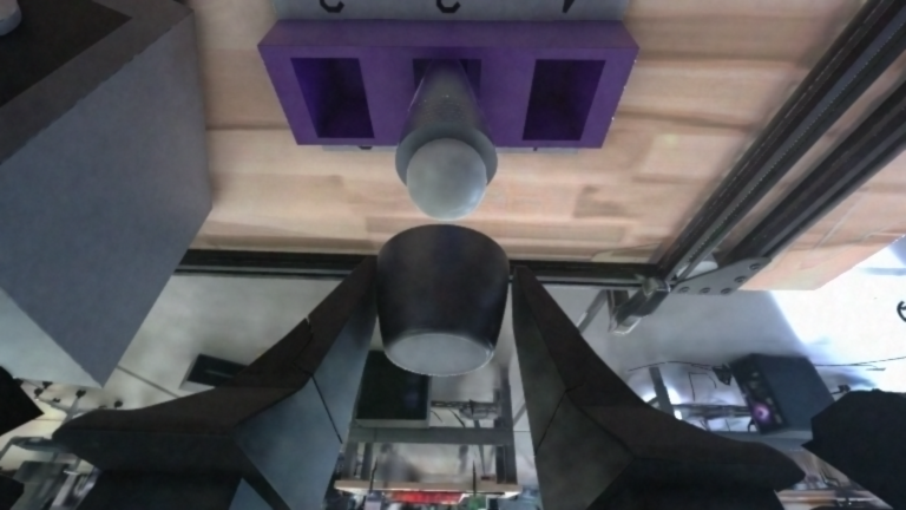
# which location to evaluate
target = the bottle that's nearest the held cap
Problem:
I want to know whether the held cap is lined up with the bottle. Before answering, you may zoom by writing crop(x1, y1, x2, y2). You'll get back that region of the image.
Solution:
crop(300, 130, 550, 380)
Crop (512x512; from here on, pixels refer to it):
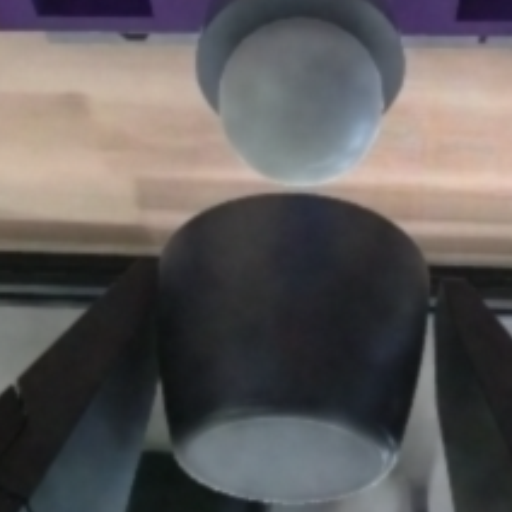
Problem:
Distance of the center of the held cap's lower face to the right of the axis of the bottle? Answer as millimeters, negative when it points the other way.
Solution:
0.2
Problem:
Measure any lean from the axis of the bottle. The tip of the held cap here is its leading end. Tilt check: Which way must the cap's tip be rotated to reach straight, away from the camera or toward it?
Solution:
The tip must be rotated 3° toward the camera.
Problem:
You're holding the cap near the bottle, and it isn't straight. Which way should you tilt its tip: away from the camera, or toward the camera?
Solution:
toward
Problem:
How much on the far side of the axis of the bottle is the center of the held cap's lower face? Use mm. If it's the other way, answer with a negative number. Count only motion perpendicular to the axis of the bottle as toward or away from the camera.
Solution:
0.2
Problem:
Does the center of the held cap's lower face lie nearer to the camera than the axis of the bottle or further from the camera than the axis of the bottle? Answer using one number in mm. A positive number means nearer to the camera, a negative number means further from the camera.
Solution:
-0.2
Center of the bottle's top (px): (298, 162)
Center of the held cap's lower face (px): (294, 287)
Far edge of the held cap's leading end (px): (290, 359)
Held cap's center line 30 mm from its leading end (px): (283, 455)
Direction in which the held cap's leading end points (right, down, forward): [0.03, -0.76, 0.65]
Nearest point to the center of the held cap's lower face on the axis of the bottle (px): (292, 286)
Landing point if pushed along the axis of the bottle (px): (299, 162)
